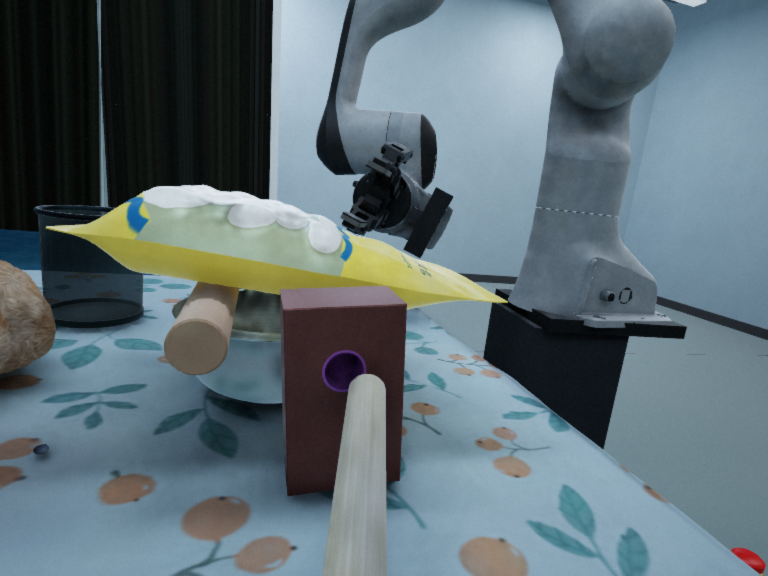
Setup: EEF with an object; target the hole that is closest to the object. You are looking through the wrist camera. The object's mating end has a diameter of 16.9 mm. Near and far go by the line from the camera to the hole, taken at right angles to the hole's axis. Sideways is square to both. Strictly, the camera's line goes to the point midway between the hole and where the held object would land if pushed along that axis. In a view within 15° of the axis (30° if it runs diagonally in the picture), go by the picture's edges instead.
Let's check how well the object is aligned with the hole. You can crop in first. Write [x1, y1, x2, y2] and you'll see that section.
[300, 350, 490, 540]
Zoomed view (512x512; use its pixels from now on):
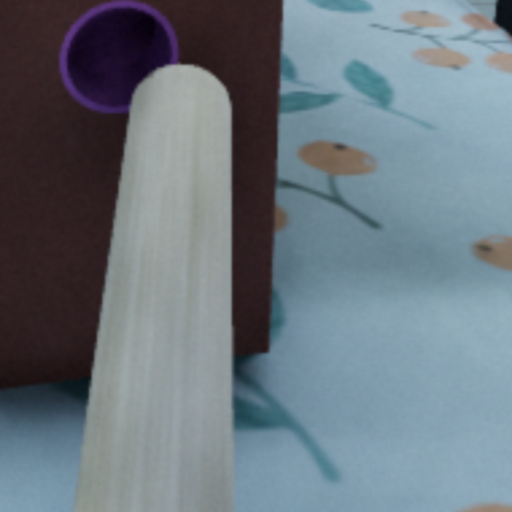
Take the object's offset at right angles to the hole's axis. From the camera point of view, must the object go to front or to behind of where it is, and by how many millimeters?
To front, 6.9 mm
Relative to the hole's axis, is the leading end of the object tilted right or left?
right
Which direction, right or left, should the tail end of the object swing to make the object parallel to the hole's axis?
right
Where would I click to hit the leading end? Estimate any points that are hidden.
(181, 107)
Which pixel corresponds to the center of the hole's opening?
(119, 57)
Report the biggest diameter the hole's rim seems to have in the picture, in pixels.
107 px
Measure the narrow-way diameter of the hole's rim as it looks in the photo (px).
96 px
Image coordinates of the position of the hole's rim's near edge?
(98, 12)
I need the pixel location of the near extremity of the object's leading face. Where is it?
(161, 65)
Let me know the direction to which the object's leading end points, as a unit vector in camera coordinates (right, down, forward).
[0.00, -0.29, 0.96]
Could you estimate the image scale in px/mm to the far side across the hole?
5.1
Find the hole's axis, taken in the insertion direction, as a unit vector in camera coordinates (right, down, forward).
[-0.25, -0.23, 0.94]
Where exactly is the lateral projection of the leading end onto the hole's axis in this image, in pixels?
(133, 89)
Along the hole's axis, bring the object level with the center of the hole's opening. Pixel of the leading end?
(164, 74)
